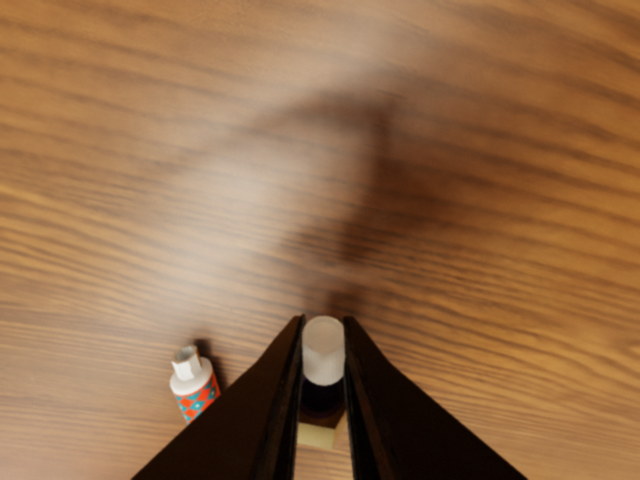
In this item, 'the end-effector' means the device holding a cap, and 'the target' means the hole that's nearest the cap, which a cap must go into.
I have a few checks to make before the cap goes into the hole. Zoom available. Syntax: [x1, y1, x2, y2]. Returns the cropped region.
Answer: [270, 330, 390, 450]
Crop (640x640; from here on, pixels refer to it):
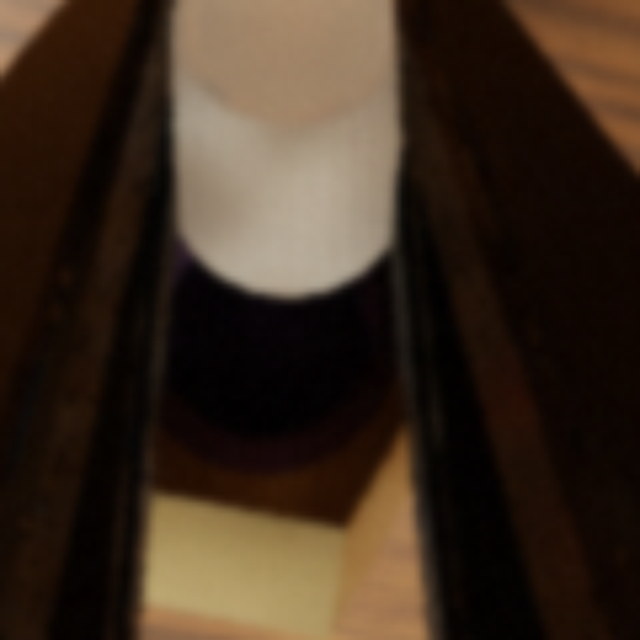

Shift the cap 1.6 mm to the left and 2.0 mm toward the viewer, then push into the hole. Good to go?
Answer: No. Swing the cap's rear end 5 deg toward the viewer, pivoting on its leading end. Then make that move, and guide it straight in.
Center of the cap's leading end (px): [286, 169]
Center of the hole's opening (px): [262, 296]
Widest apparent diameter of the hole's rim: 260 px
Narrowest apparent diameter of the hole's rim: 231 px
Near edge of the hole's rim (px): [257, 436]
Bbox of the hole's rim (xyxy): [146, 177, 378, 435]
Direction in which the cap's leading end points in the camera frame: [0.00, 0.86, 0.50]
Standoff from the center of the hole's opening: 16.3 mm
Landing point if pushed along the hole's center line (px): [282, 269]
